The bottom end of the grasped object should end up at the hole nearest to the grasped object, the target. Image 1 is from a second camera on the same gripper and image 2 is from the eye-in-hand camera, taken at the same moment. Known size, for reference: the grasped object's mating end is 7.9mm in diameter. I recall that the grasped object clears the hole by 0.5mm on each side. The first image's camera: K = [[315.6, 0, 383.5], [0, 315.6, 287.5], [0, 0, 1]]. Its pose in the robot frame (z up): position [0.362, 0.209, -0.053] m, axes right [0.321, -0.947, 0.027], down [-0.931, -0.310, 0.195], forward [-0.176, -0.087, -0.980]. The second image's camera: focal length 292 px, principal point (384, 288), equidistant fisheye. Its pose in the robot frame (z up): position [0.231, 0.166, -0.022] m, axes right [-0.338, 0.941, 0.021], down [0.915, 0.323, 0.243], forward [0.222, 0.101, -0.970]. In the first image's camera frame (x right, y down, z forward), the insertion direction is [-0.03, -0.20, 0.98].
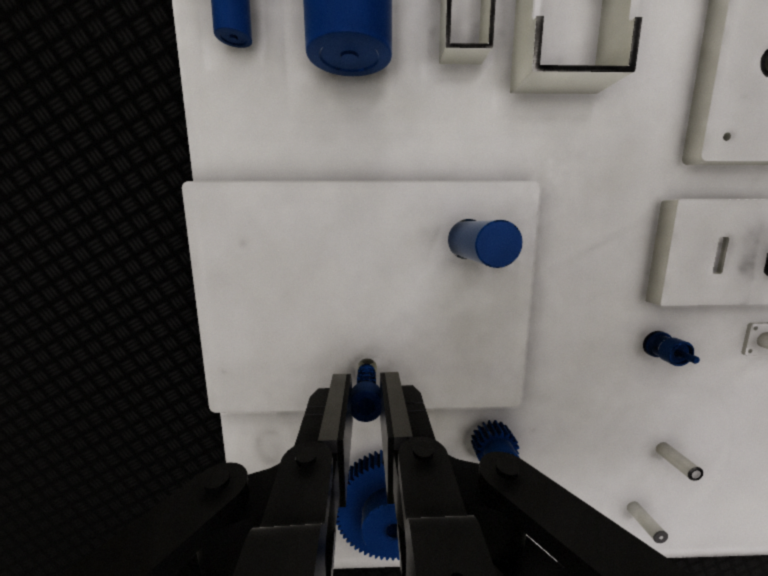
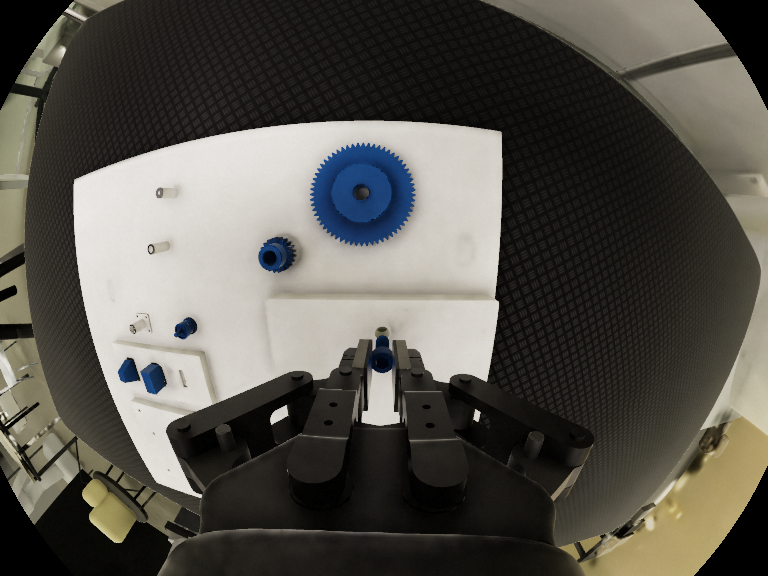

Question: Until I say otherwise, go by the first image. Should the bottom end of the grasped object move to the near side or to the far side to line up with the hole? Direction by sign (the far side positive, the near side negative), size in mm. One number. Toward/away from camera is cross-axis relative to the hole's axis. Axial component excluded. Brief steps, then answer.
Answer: The first image: leading end at (366, 372), hole at (367, 367)
The second image: leading end at (382, 340), hole at (382, 333)
Let g be the gap along the axis, d the offset away from the first image's camera, and s the offset to the right in the first image
s ≈ -0.2 mm
In the first image it looks 1.8 mm out along the axis: 0.43 g + 0.9 d = 1.8
In the second image it looks 4.5 mm out along the axis: 0.39 g - 0.91 d - 0.11 s = 4.5
Solving: g = 7.6 mm, d = -1.6 mm
So: 1.6
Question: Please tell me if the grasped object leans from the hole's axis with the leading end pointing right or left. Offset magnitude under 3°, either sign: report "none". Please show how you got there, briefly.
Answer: Leading end at (366, 372)
20 mm back along its center line: (366, 395)
If it were straight, that would be at (365, 395)
The difference has a component of 1.0 px right
At about 2.62 px/mm, that's 1.0 / 2.62 = 0.4 mm
Its back end leans asin(0.4 / 20) = 1° that way, so its leading end points left
So: none
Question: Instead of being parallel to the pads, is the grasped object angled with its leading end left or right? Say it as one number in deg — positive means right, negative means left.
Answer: 1
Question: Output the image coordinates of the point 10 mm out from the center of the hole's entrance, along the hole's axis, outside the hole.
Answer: (366, 377)
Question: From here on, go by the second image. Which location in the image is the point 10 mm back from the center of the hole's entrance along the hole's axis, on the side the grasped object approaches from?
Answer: (382, 340)
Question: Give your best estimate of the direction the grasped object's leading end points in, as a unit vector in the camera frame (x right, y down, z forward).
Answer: [0.00, -0.25, 0.97]
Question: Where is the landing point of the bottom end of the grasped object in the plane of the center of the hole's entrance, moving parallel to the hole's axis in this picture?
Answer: (382, 335)
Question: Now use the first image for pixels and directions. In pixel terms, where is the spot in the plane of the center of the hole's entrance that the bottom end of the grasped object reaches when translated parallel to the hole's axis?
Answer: (367, 364)
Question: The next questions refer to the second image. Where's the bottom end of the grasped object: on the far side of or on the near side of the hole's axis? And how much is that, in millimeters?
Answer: far side, 1.6 mm
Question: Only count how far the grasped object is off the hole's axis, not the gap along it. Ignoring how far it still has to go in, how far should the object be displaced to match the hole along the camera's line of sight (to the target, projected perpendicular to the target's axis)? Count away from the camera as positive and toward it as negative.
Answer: -1.6 mm
